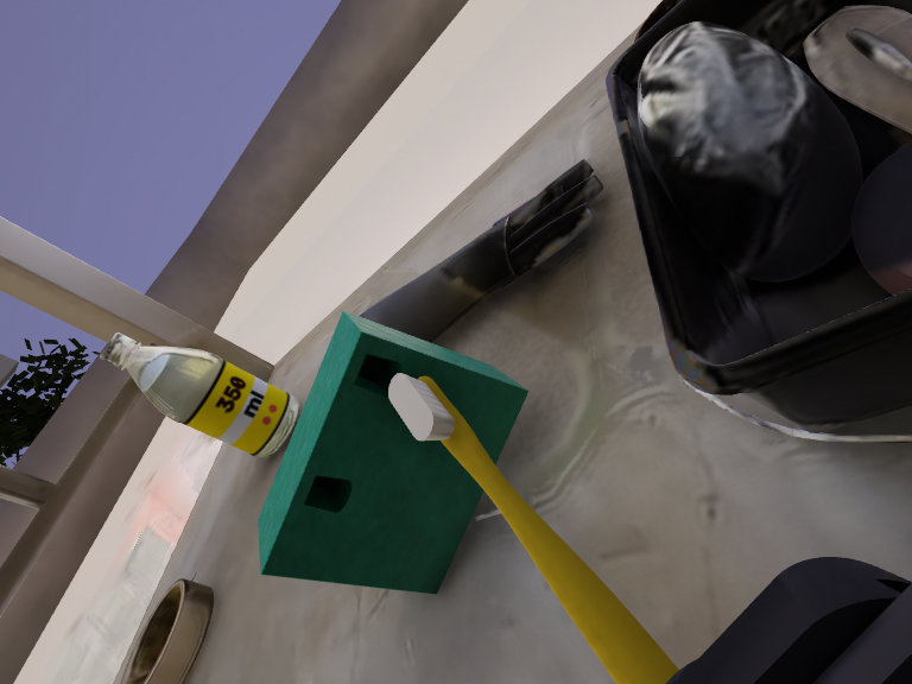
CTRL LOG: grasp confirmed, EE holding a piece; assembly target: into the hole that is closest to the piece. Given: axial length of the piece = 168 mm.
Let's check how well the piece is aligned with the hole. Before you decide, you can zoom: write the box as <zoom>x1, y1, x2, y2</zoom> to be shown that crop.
<zoom>300, 290, 470, 460</zoom>
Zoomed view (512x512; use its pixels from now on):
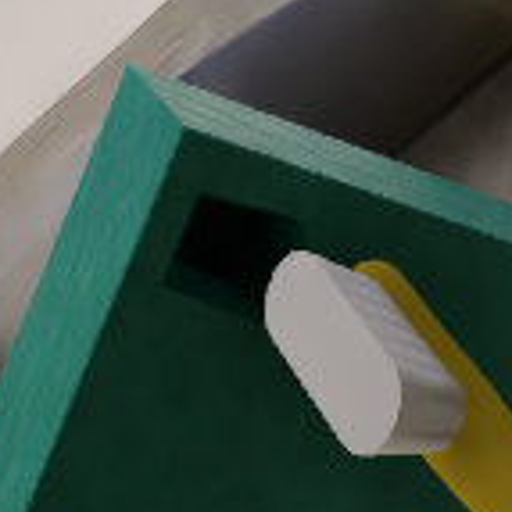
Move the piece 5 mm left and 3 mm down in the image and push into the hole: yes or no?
No. Tilt the piece's rear end 8 deg left and 16 deg up in the image, pivoting on its leading end. Then make that move, and slide it straight in.
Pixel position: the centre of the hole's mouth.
[239, 258]
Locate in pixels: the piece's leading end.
[319, 278]
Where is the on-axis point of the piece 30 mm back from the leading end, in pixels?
[440, 441]
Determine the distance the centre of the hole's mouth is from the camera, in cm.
19.5 cm
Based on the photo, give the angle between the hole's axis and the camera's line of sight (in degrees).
23 deg
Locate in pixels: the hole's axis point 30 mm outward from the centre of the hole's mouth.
[306, 345]
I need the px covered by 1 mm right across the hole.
7.9
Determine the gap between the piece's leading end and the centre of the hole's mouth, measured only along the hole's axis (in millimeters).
17 mm
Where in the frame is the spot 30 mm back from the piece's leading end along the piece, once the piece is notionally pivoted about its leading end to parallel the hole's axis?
[407, 377]
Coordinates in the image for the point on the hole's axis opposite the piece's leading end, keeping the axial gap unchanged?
[275, 305]
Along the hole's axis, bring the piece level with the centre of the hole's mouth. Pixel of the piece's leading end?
[279, 233]
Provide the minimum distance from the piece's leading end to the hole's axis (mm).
6 mm
